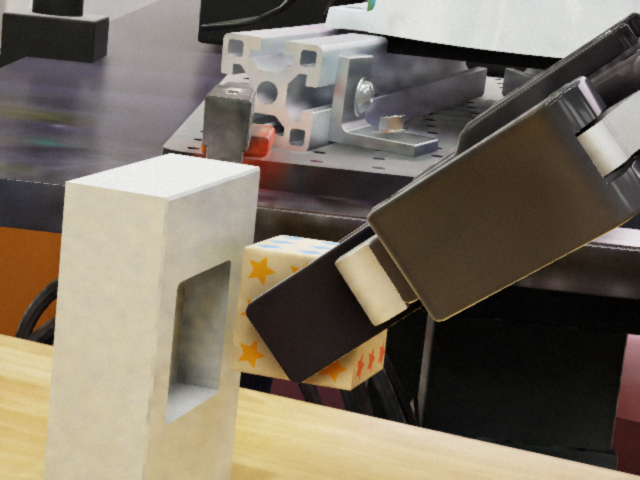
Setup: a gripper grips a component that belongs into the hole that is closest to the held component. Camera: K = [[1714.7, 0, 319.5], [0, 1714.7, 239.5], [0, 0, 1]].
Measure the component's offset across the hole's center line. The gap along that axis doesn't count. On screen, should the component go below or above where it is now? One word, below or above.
below
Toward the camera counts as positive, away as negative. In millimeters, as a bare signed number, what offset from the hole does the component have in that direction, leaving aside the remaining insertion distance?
-16
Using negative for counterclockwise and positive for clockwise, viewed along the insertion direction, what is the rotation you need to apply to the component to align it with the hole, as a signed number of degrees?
-3°
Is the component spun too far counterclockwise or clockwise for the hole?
Clockwise
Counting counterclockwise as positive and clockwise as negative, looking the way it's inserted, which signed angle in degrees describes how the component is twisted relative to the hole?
-3°
